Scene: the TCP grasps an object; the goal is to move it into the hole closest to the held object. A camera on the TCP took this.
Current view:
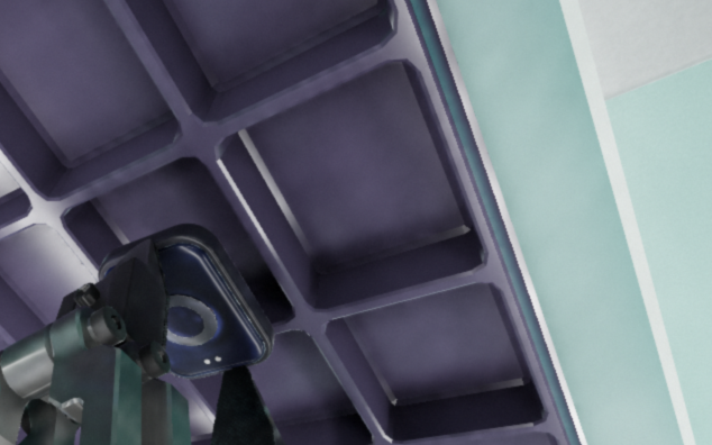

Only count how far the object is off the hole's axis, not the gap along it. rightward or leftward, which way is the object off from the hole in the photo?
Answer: rightward
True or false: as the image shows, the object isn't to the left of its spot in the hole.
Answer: True
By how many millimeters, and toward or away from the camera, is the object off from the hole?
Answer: 5 mm toward the camera.
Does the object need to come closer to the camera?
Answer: No.
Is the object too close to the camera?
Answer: Yes.
